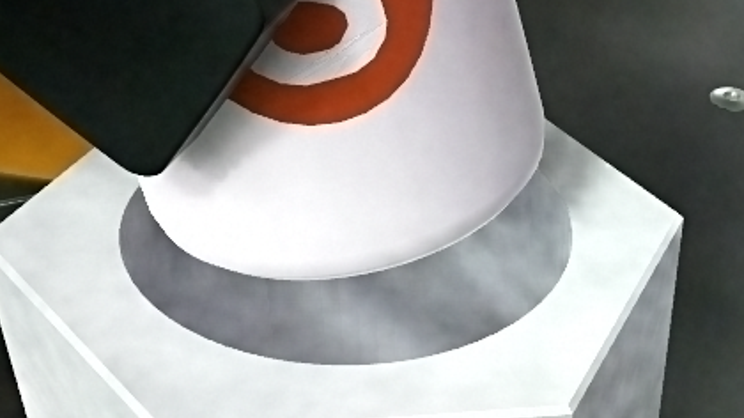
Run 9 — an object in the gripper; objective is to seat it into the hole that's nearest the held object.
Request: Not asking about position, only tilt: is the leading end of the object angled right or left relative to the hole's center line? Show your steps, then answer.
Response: Leading end at (358, 179)
10 mm back along its center line: (328, 79)
If it were straight, that would be at (352, 80)
The difference has a component of 24.2 px left
At about 12.21 px/mm, that's 24.2 / 12.21 = 2.0 mm
Its top leans asin(2.0 / 10) = 12° that way, so its leading end points right
So: right
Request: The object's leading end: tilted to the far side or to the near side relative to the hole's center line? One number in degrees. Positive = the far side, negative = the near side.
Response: -3
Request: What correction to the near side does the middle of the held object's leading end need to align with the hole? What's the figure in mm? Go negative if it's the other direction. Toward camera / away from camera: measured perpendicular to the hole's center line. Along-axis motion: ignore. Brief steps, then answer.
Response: Leading end at (358, 179), hole at (354, 224)
Gap along the axis ≈ 4.4 mm
Pushed straight in, it lands at (361, 220)
Its miss has a component of 4.0 px to the far side
Scale that way ≈ 6.32 px/mm
Offset = 4.0 / 6.32 = 0.6 mm
So: 0.6
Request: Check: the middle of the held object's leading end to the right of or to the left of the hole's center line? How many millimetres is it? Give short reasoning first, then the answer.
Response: Leading end at (358, 179), hole at (354, 224)
Gap along the axis ≈ 4.4 mm
Pushed straight in, it lands at (361, 220)
Its miss has a component of 7.0 px right
Scale that way ≈ 11.29 px/mm
Offset = 7.0 / 11.29 = 0.6 mm
So: right, 0.6 mm
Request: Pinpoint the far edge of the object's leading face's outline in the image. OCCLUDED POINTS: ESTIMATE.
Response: (354, 92)
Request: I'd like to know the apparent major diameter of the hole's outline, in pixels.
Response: 453 px
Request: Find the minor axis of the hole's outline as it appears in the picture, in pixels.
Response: 254 px
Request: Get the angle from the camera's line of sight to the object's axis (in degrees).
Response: 60 degrees
